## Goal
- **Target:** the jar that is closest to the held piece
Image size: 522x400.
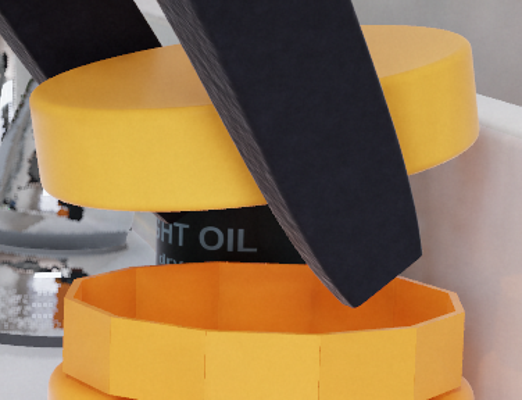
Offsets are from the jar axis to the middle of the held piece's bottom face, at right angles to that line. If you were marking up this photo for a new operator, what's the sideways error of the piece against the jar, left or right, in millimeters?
Left, 2 mm

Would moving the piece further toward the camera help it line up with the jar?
Yes

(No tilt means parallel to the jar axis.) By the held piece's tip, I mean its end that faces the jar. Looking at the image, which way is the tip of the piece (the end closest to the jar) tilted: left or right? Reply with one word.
right

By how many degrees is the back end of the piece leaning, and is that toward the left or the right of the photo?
9.0°, toward the left.

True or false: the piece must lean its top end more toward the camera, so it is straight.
False
